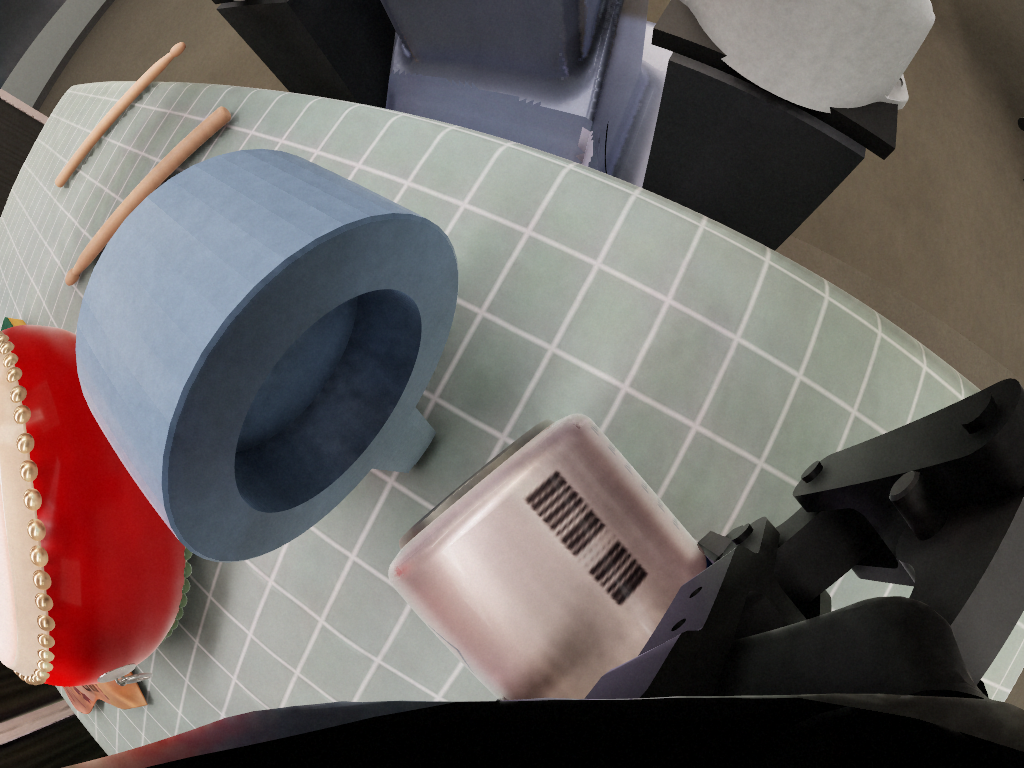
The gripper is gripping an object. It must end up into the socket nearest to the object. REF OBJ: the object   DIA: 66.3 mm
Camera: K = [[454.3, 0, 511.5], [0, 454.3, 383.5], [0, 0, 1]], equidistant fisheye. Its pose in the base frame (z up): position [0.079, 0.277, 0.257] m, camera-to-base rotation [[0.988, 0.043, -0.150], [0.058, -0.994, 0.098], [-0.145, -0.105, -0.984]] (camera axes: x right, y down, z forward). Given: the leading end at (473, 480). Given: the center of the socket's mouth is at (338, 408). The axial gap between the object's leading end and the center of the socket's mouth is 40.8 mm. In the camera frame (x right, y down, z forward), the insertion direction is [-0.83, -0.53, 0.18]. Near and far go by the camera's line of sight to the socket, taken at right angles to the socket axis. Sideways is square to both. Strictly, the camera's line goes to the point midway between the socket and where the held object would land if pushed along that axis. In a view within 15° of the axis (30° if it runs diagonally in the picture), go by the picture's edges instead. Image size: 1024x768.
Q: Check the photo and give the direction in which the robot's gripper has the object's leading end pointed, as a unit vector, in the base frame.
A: [-0.70, 0.72, 0.02]
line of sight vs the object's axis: 87°
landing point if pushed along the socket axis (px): (356, 395)

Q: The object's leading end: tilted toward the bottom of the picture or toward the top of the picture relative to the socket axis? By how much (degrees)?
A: 15° up

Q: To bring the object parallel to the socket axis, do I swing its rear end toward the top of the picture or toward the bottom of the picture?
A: up
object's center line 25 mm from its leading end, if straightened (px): (554, 535)

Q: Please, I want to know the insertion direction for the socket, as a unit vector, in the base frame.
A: [-0.87, 0.50, 0.00]
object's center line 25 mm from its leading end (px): (536, 553)

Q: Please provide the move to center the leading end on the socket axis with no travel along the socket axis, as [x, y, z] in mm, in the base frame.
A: [-2.4, -4.2, 5.2]

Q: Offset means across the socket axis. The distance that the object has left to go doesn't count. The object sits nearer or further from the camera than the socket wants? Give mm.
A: Further, 3.9 mm.

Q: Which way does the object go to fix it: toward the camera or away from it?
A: Toward the camera, 3.9 mm.
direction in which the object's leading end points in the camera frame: [-0.65, -0.75, 0.15]
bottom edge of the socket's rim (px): (265, 512)
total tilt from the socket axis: 16°
